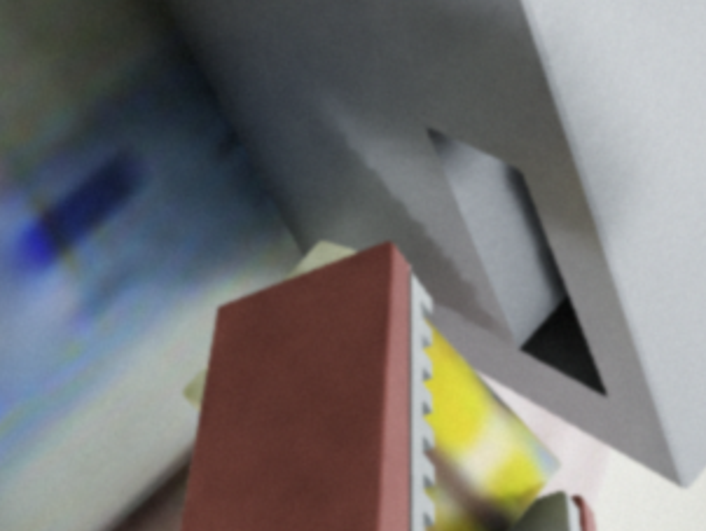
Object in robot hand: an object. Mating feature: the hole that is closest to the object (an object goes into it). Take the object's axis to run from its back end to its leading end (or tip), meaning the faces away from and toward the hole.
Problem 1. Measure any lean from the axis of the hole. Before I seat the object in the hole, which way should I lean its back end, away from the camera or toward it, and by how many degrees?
Toward the camera, by 7 degrees.
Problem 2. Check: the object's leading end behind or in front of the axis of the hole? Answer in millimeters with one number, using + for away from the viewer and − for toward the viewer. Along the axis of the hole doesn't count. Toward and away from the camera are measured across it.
0.3
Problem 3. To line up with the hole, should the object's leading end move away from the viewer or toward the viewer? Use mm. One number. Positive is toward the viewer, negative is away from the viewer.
0.3
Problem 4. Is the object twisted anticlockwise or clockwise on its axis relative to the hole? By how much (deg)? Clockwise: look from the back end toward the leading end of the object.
24 degrees anticlockwise
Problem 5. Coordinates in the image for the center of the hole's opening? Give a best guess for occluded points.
(521, 269)
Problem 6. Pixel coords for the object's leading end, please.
(446, 354)
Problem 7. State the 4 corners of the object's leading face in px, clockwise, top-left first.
(322, 237), (366, 251), (566, 465), (516, 442)
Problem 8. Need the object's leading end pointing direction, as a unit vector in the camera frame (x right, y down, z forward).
[0.64, -0.73, 0.22]
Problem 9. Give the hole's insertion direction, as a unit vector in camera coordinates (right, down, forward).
[0.65, -0.68, 0.33]
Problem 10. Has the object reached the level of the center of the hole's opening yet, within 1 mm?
no
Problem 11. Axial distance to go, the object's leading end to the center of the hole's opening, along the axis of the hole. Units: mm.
12.8 mm
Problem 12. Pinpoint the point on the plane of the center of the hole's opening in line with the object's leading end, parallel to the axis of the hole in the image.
(522, 272)
